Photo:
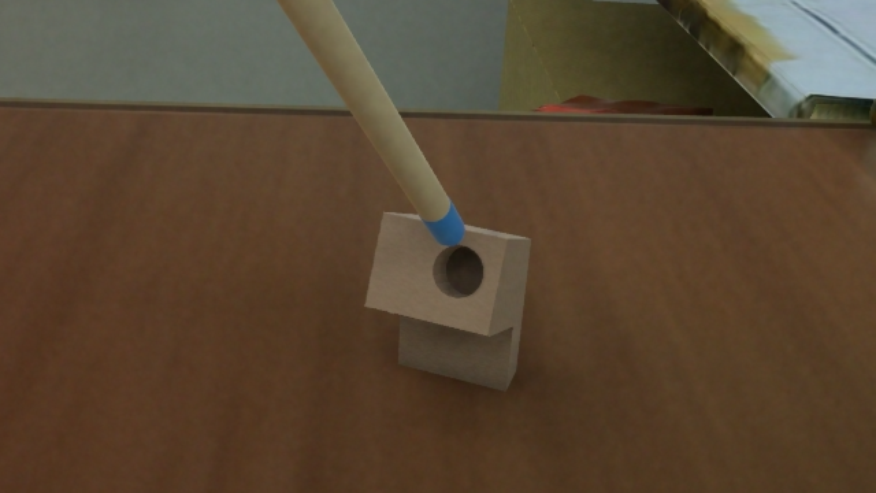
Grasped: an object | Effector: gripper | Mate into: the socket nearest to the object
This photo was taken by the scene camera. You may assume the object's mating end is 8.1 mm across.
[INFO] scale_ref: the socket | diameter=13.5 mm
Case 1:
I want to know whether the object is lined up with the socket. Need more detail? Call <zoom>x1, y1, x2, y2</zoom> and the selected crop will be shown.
<zoom>390, 130, 580, 320</zoom>
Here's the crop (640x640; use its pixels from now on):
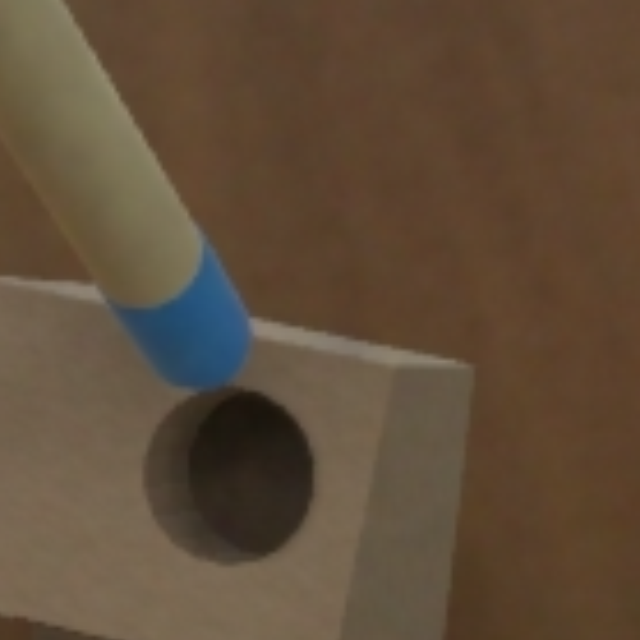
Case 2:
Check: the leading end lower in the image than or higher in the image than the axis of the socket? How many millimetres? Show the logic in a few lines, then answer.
Leading end at (207, 353), socket at (228, 476)
Gap along the axis ≈ 13.8 mm
Pushed straight in, it lands at (255, 354)
Its miss has a component of 121.9 px up in the image
Scale that way ≈ 13.3 px/mm
Offset = 121.9 / 13.3 = 9.2 mm
Answer: Higher, 9.2 mm
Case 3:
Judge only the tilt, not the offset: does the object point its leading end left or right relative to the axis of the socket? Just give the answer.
Right
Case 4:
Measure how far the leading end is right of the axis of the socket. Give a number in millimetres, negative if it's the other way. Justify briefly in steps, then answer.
Leading end at (207, 353), socket at (228, 476)
Gap along the axis ≈ 13.8 mm
Pushed straight in, it lands at (255, 354)
Its miss has a component of 27.1 px right
Scale that way ≈ 12.87 px/mm
Offset = 27.1 / 12.87 = 2.1 mm
Answer: 2.1
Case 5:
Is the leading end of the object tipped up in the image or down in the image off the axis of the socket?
Down
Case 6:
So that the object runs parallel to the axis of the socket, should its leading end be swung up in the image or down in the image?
Up
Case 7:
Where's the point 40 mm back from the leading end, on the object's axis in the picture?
(24, 60)
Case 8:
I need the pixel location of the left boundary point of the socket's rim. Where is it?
(142, 475)
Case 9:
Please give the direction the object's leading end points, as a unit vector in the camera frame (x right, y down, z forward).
[0.29, 0.43, 0.85]
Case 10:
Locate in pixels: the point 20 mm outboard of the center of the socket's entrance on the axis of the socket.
(154, 485)
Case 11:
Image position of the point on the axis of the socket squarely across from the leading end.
(179, 482)
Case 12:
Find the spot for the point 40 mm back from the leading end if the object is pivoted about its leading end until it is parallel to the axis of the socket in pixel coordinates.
(29, 351)
